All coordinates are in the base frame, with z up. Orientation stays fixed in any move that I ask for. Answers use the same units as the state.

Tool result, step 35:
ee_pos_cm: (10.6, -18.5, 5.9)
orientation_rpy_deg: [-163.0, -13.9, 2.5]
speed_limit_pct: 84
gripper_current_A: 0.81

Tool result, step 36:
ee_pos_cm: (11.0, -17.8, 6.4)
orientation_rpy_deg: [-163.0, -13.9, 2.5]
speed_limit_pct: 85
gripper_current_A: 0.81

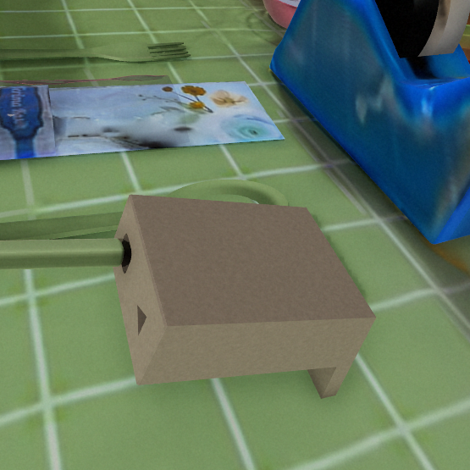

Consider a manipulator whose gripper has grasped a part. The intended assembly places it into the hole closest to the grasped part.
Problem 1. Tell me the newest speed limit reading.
85%
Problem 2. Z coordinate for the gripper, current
6.4
